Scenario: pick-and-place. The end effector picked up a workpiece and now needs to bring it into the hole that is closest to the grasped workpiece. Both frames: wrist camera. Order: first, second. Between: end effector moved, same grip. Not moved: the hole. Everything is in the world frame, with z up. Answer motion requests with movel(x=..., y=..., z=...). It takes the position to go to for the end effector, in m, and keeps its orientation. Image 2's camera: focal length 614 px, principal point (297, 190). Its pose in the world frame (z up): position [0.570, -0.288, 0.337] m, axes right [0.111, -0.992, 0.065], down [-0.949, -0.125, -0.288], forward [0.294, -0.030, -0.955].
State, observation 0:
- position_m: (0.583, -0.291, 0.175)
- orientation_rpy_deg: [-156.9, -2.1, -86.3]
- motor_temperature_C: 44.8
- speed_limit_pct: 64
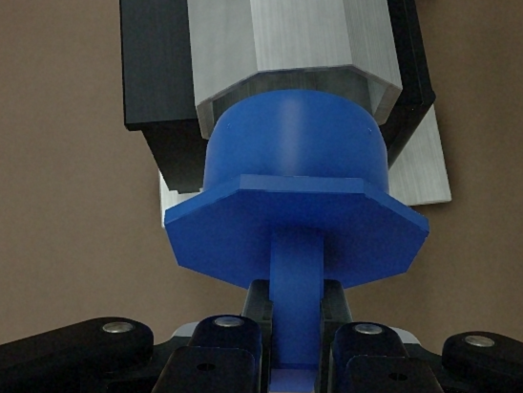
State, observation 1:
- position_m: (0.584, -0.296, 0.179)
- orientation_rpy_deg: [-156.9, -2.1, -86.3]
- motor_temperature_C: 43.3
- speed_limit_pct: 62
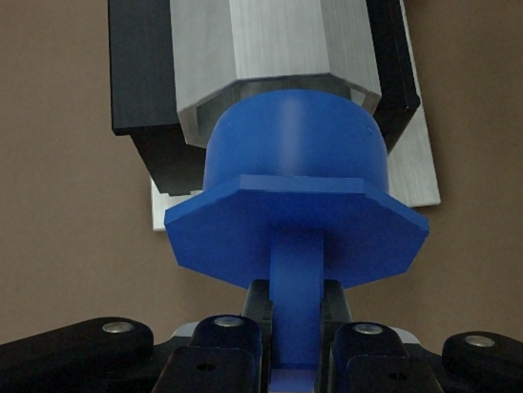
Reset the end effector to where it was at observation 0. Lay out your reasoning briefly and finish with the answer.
Now at (0.584, -0.296, 0.179)
Move by (-0.001, 0.005, -0.004)
x: 0.584 - 0.001 = 0.583
y: -0.296 + 0.005 = -0.291
z: 0.179 - 0.004 = 0.175
Answer: movel(x=0.583, y=-0.291, z=0.175)
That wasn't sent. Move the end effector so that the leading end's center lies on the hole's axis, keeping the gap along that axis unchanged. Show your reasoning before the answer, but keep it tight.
Now at (0.584, -0.296, 0.179)
Move by (-0.001, 0.003, -0.012)
x: 0.584 - 0.001 = 0.583
y: -0.296 + 0.003 = -0.293
z: 0.179 - 0.012 = 0.167
Answer: movel(x=0.583, y=-0.293, z=0.167)
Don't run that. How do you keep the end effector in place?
movel(x=0.584, y=-0.296, z=0.179)
